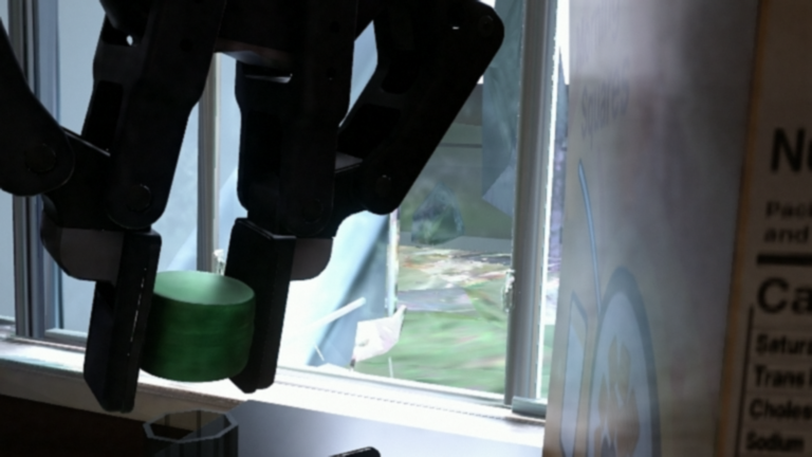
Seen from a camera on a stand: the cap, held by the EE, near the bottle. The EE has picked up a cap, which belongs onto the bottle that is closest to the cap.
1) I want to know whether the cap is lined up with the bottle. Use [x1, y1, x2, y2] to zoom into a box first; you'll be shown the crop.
[80, 217, 320, 457]
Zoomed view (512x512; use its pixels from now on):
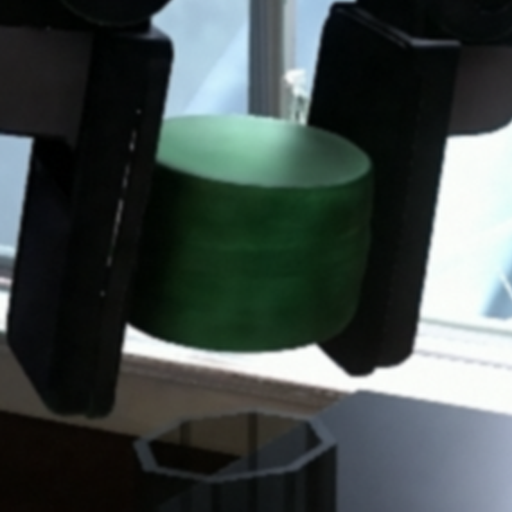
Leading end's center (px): x=232, y=305
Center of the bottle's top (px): x=235, y=442
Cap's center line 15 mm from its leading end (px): x=250, y=170
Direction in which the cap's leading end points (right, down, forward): [-0.18, 0.96, 0.20]
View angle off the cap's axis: 66°
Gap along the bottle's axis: 15.0 mm
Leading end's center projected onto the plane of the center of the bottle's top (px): x=231, y=442
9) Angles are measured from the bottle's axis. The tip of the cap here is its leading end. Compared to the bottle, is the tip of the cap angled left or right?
Left.
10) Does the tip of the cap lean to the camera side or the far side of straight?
It leans to the far side, by 8°.
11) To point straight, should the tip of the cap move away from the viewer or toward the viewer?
toward
